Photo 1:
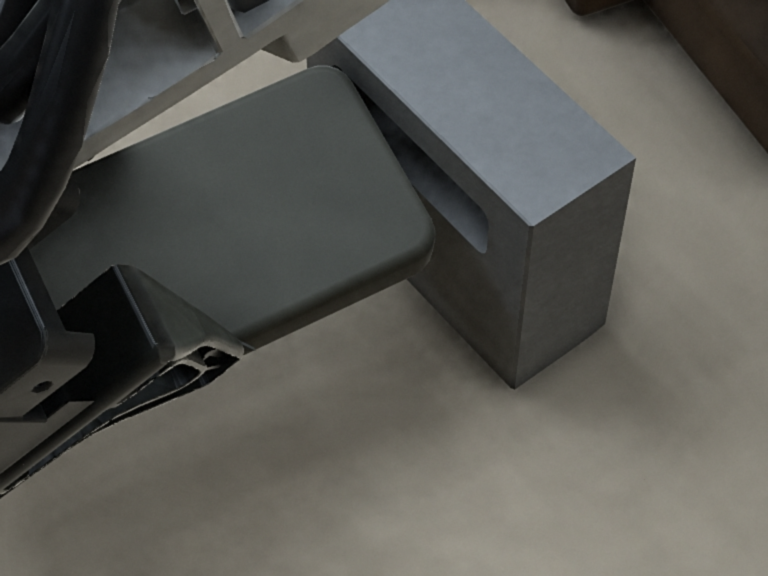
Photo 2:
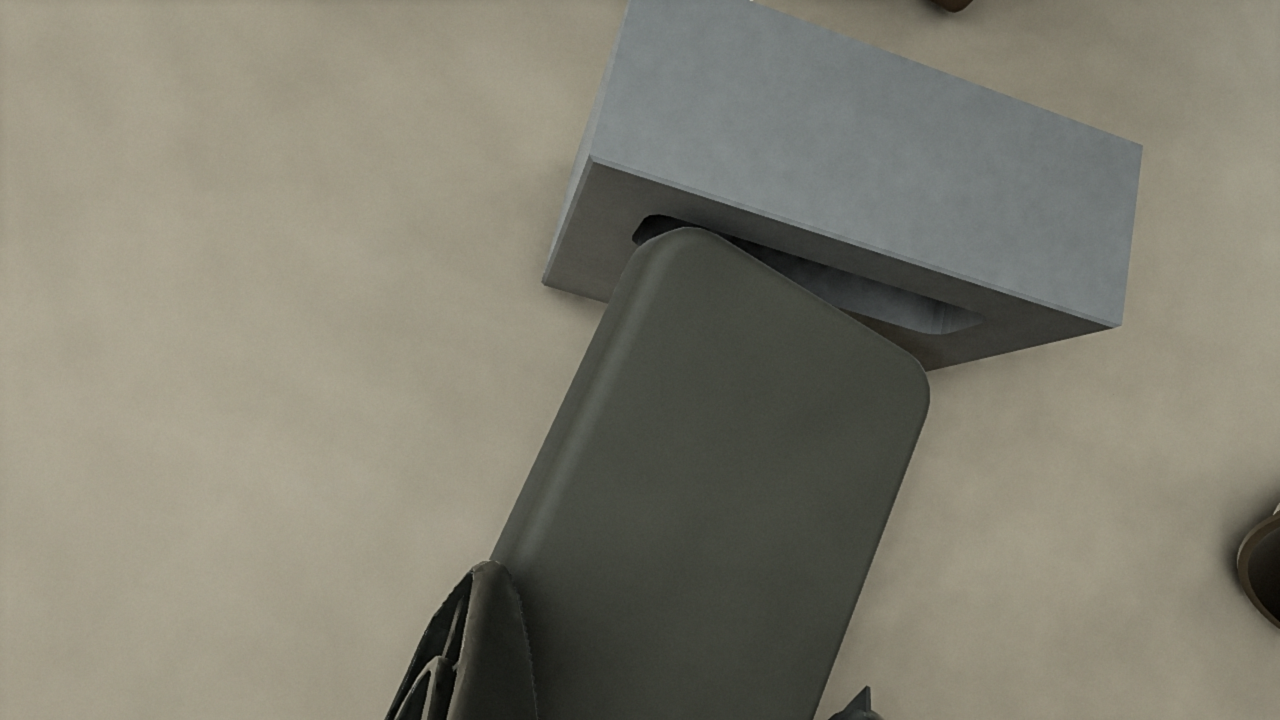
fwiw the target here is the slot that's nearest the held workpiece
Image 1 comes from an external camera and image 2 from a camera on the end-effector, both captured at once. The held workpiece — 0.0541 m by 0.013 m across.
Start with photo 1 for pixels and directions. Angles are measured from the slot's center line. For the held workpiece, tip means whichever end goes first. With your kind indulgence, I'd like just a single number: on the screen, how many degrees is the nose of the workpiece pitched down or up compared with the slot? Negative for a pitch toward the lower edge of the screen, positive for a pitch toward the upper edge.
-7°
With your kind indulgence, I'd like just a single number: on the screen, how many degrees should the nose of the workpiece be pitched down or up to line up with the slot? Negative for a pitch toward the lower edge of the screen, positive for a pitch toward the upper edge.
+7°
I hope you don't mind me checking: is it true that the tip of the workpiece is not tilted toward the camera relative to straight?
No
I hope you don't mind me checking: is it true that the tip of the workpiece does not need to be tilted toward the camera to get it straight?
Yes
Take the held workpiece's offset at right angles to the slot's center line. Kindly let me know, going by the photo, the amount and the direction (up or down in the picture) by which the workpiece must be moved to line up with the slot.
Down, 2 mm
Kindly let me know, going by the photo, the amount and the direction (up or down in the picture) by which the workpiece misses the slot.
Up, 2 mm
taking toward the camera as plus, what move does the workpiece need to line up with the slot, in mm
-1 mm
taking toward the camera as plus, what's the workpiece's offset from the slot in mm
+1 mm
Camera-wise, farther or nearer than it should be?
Nearer
